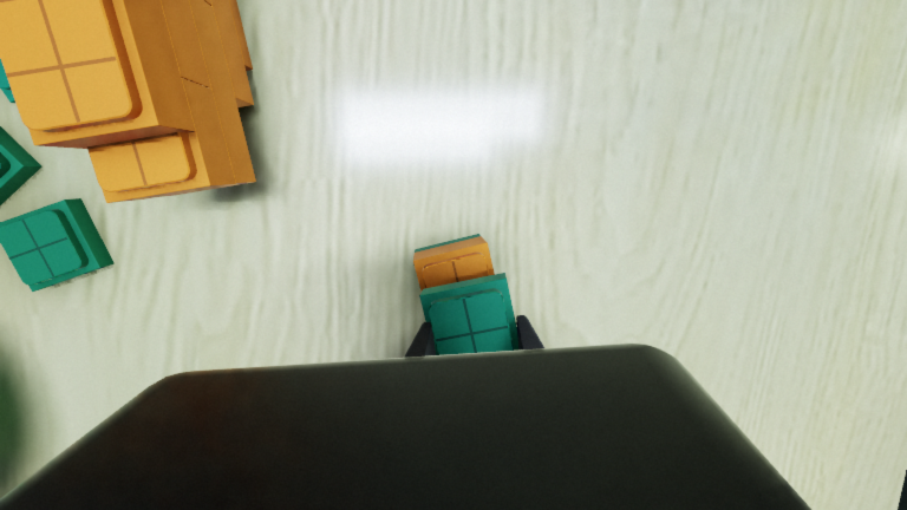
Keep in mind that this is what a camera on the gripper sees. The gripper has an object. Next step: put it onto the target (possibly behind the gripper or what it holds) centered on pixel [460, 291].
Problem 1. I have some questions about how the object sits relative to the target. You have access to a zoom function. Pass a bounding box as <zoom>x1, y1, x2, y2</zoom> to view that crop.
<zoom>380, 210, 570, 400</zoom>
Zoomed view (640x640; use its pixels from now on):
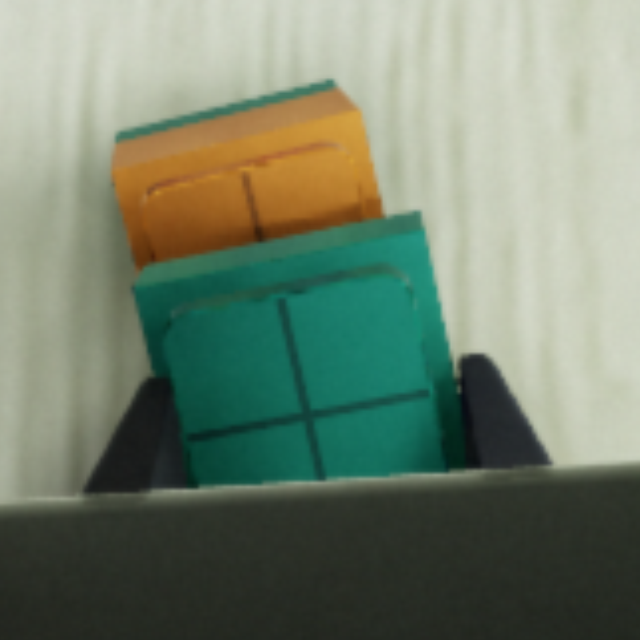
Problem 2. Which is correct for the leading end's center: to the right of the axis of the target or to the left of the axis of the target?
right
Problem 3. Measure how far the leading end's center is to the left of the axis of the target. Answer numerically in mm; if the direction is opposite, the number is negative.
-1.1
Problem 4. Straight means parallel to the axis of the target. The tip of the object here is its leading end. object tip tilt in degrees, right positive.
7
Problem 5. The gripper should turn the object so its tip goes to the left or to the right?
So the tip goes to the left.
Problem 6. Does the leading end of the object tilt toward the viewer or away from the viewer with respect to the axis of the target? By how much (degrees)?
3 degrees away
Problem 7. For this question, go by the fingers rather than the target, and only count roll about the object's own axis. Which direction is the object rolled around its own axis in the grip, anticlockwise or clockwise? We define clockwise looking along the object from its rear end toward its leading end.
anticlockwise
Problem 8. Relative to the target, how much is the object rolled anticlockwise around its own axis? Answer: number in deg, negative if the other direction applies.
-1
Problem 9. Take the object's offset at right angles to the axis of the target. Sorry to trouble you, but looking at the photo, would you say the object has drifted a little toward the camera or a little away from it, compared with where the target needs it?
away
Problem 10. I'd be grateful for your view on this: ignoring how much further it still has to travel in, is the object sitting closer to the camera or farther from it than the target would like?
farther
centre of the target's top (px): [268, 272]
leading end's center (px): [310, 371]
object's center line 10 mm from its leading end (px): [308, 401]
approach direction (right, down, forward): [-0.07, -0.18, 0.98]
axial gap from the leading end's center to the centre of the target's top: 15.0 mm
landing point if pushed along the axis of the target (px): [297, 331]
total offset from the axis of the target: 8.3 mm
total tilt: 7 degrees
